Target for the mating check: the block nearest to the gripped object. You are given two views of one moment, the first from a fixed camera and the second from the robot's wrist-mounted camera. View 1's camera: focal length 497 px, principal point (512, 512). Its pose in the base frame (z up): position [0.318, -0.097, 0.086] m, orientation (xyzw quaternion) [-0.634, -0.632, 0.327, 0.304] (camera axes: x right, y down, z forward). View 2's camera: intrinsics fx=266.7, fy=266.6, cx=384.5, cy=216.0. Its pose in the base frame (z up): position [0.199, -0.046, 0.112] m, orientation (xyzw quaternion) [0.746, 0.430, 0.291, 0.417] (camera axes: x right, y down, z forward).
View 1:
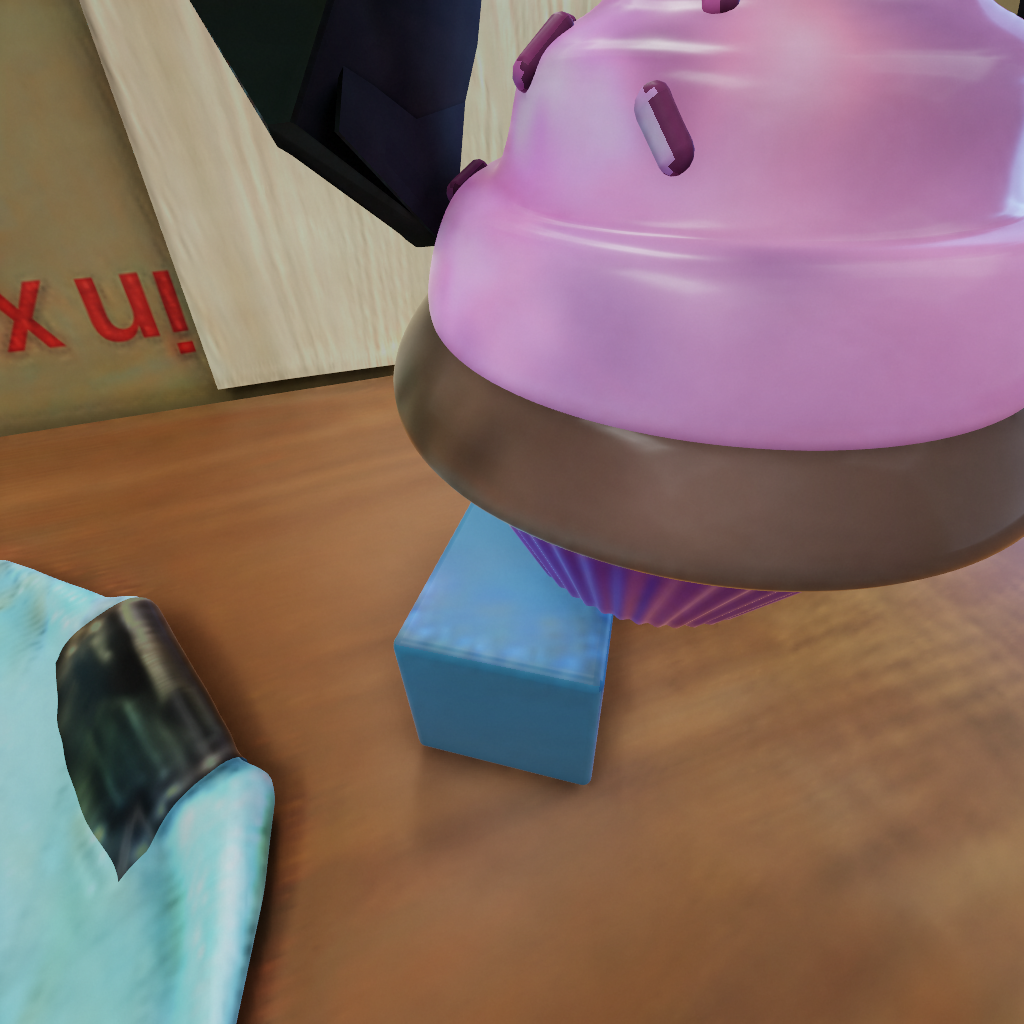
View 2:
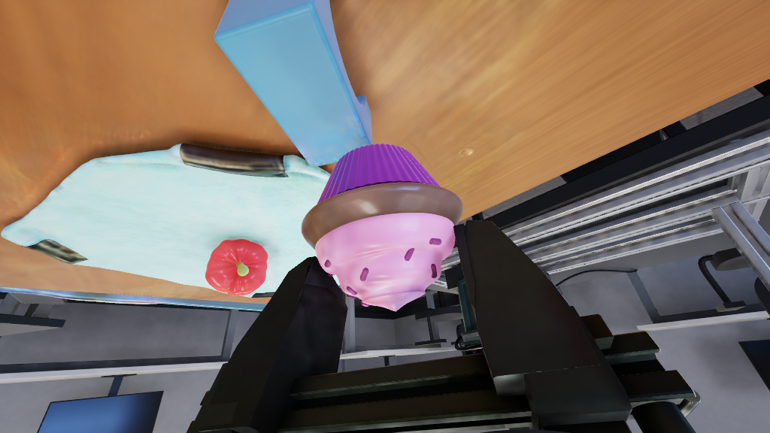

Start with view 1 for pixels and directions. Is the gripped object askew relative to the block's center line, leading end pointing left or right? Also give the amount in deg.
1 deg left

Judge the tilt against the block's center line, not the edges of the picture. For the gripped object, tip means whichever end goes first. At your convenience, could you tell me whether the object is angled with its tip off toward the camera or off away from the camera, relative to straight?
Away

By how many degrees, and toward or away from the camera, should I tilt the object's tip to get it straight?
7 degrees, toward the camera.

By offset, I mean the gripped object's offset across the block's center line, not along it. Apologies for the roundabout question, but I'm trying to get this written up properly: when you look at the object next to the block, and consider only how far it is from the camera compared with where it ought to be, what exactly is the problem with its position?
It's too close to the camera

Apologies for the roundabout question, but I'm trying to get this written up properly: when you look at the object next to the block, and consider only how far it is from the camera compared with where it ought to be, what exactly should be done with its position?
Move it farther from the camera

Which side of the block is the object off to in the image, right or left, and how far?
Right, 16.0 mm
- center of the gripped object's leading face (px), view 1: (646, 530)
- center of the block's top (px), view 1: (537, 529)
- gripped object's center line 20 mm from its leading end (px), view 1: (680, 388)
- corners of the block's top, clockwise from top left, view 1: (500, 442), (634, 455), (604, 688), (387, 644)
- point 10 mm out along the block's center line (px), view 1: (537, 483)
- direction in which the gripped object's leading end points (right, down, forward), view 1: [0.02, 0.72, 0.70]
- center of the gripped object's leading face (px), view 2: (374, 166)
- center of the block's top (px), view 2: (311, 110)
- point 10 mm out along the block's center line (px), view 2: (310, 130)
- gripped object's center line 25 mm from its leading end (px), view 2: (383, 228)
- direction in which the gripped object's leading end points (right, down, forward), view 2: [-0.14, -0.91, 0.38]
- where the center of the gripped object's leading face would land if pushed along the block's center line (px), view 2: (372, 134)
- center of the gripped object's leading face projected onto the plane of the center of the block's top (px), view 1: (631, 620)

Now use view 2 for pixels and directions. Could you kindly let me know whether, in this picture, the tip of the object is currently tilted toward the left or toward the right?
The tip is tilted toward the left.
